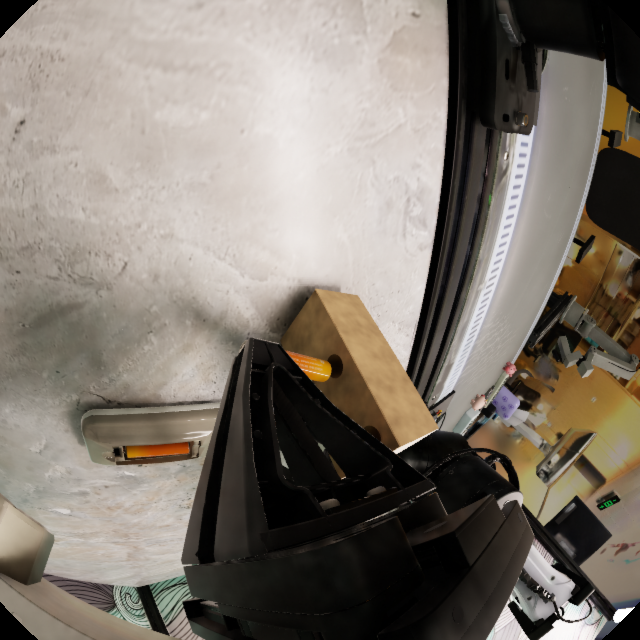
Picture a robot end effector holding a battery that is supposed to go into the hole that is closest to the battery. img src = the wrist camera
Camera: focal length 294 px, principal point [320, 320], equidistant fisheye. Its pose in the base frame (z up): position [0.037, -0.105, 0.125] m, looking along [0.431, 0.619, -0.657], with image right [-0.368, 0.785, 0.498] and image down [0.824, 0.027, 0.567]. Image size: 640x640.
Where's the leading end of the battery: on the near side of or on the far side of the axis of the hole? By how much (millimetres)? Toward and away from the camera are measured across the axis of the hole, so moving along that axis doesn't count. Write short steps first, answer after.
Leading end at [324, 371], hole at [334, 366]
Gap along the axis ≈ 6.0 mm
Pushed straight in, it lands at [334, 370]
Its miss has a component of 0.6 px to the far side
Scale that way ≈ 1.37 px/mm
Offset = 0.6 / 1.37 = 0.4 mm
=> far side, 0.4 mm
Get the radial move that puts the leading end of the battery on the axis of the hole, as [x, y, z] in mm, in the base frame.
[-1.9, 0.1, -1.2]
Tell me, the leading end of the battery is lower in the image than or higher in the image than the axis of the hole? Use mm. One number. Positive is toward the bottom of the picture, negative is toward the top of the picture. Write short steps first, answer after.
Leading end at [324, 371], hole at [334, 366]
Gap along the axis ≈ 6.0 mm
Pushed straight in, it lands at [334, 370]
Its miss has a component of 4.4 px toward the bottom of the picture
Scale that way ≈ 2.04 px/mm
Offset = 4.4 / 2.04 = 2.2 mm
=> 2.2
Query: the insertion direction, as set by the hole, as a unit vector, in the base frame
[0.03, 1.00, 0.00]
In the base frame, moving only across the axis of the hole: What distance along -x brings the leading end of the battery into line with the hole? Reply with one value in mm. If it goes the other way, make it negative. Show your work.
Move toward the bottom of the picture ≈ -2.2 mm, along [0.71, -0.02, 0.70]
Move to the far side ≈ -0.5 mm, along [0.70, -0.02, -0.71]
x: -2.2 × 0.71 + -0.5 × 0.7 = -1.9 mm
=> 1.9
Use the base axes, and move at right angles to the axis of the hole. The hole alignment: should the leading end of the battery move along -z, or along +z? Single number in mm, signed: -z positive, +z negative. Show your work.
Move toward the bottom of the picture ≈ -2.2 mm, along [0.71, -0.02, 0.70]
Move to the far side ≈ -0.5 mm, along [0.70, -0.02, -0.71]
z: -2.2 × 0.7 + -0.5 × -0.71 = -1.2 mm
=> 1.2
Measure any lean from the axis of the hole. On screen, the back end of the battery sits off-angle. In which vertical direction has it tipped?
Up
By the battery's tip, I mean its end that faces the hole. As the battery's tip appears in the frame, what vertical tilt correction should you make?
Tip tilted up
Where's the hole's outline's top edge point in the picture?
[333, 354]
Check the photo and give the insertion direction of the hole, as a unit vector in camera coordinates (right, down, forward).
[0.77, 0.05, 0.63]
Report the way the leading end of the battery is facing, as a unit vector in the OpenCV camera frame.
[0.74, 0.27, 0.61]
